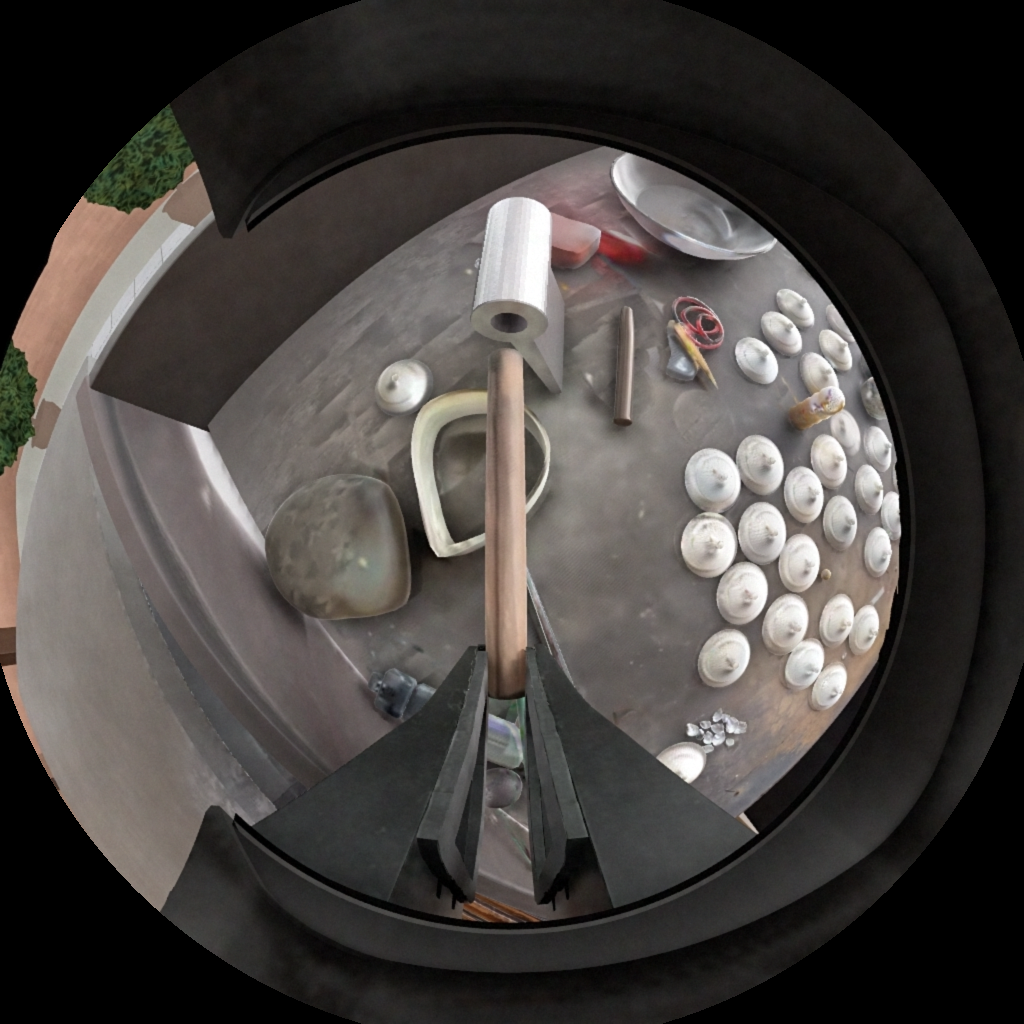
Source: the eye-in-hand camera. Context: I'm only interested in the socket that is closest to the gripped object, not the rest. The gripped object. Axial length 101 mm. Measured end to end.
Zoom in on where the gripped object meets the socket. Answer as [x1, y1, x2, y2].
[390, 240, 630, 480]
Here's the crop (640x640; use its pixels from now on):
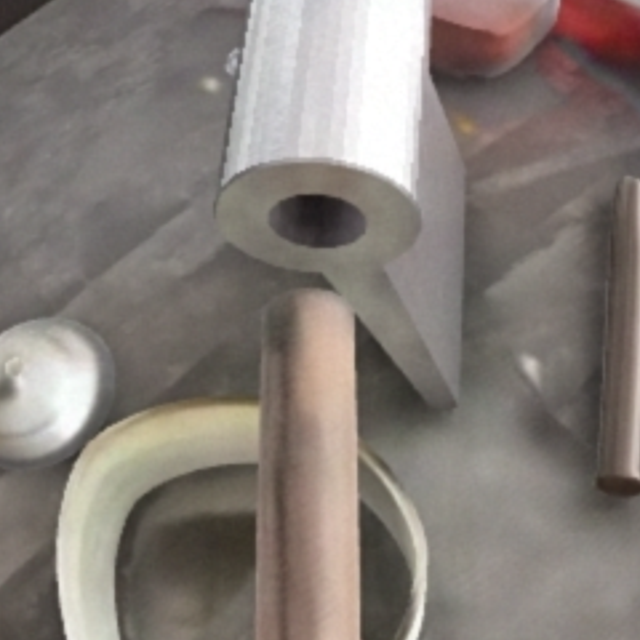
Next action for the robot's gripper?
Swing the gripped object's back end 4.2 degrees left and 7.8 degrees away from the camera, pivoting on its leading end. Move the gripped object 5.7 mm toward the camera. Then slide it straight in.
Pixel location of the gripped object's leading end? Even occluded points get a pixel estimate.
(307, 314)
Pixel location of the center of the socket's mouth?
(317, 222)
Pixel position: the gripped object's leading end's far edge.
(305, 340)
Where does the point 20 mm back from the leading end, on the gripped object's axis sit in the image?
(307, 457)
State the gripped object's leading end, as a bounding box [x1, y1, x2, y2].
[262, 287, 352, 340]
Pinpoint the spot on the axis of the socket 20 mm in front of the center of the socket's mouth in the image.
(303, 367)
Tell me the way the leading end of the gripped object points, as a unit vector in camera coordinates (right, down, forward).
[-0.01, -0.98, 0.21]
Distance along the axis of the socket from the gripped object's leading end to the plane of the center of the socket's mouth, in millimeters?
10.0 mm
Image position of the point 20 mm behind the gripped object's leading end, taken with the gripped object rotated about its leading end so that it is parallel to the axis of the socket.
(293, 466)
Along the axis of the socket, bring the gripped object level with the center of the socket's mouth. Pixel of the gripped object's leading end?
(314, 246)
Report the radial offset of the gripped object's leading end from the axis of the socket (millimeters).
5.7
